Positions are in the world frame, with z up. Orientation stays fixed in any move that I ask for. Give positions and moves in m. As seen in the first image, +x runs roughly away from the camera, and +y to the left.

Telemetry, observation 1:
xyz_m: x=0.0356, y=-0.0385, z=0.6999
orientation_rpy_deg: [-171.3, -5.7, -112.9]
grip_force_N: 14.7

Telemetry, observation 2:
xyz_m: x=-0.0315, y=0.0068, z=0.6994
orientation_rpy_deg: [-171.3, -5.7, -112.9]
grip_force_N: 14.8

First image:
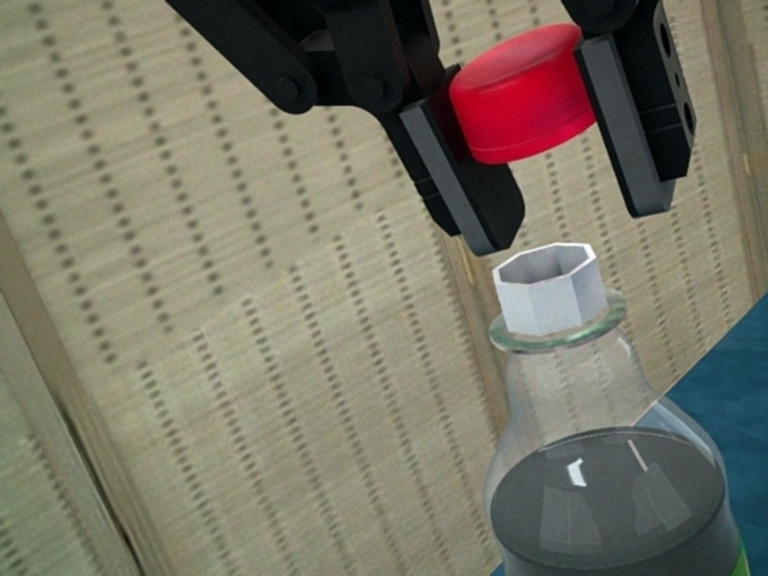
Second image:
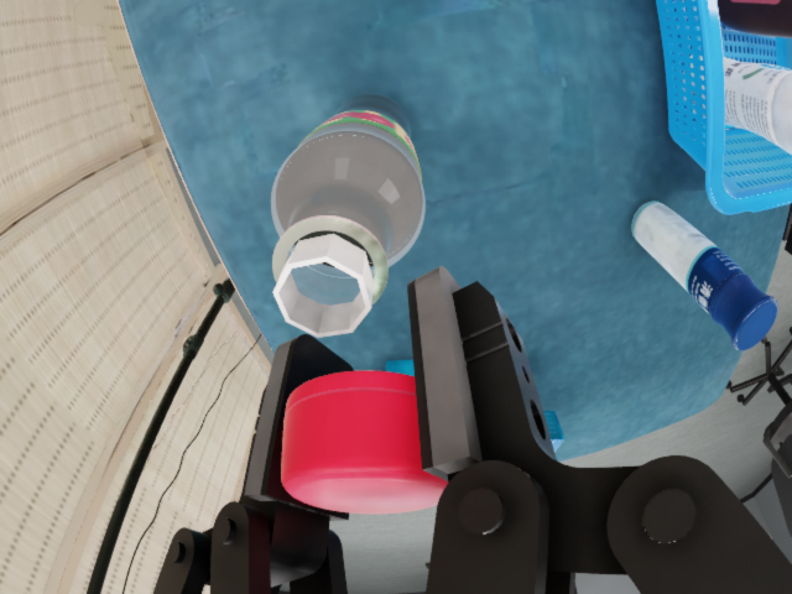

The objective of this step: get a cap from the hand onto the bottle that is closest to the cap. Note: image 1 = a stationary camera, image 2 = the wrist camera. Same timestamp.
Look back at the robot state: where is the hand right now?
x=-0.0315, y=0.0068, z=0.6994
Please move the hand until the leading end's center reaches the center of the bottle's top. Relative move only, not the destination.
x=0.0123, y=0.0066, z=-0.0341
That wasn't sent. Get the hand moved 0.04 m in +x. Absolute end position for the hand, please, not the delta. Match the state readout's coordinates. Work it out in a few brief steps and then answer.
Now at x=-0.0315, y=0.0068, z=0.6994
Move by x=0.0400, y=0.0000, z=0.0000
x: -0.0315 + 0.0400 = 0.0085
y: 0.0068 + 0.0000 = 0.0068
z: 0.6994 + 0.0000 = 0.6994
So: x=0.0085, y=0.0068, z=0.6994
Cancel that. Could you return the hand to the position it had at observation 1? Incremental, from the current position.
x=0.0671, y=-0.0453, z=0.0005
